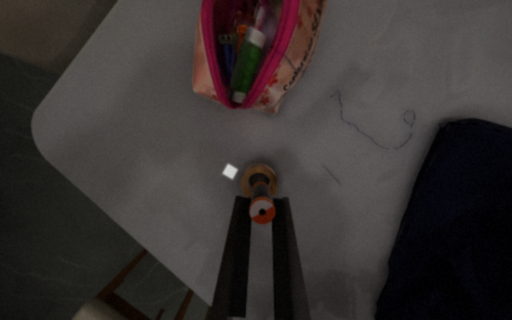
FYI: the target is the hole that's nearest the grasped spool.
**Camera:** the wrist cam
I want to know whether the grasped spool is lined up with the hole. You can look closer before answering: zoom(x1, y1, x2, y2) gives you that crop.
zoom(220, 150, 320, 250)
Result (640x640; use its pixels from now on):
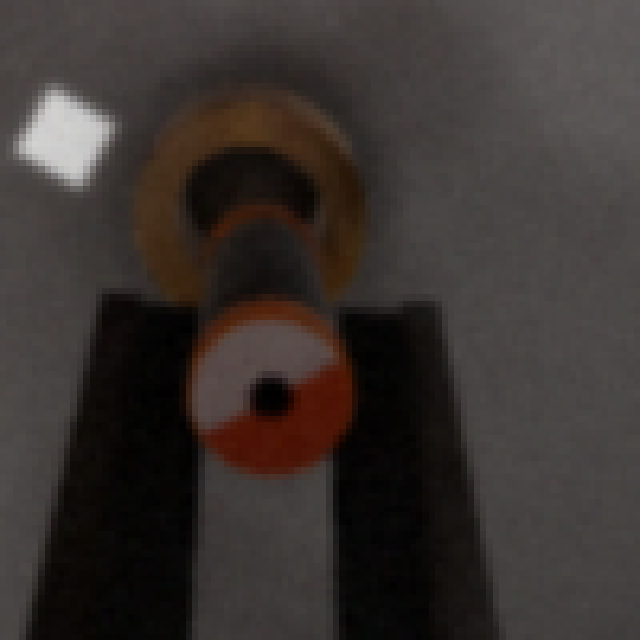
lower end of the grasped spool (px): (260, 257)
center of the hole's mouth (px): (249, 220)
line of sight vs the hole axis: 18°
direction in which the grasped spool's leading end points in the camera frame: [0.01, -0.07, 1.00]
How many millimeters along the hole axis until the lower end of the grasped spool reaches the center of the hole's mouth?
Hard to tell at this size: about 15 to 36 mm. A closer look would help.
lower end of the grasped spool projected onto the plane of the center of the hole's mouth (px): (261, 208)
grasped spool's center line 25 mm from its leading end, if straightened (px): (259, 321)
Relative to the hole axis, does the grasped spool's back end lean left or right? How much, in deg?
right, 1°
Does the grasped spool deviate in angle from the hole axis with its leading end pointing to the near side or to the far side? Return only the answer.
far side
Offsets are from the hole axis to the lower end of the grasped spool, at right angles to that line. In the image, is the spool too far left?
No
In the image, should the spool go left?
Yes
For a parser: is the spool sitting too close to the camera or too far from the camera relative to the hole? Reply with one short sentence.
It is too close to the camera.
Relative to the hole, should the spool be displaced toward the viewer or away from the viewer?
Away from the viewer
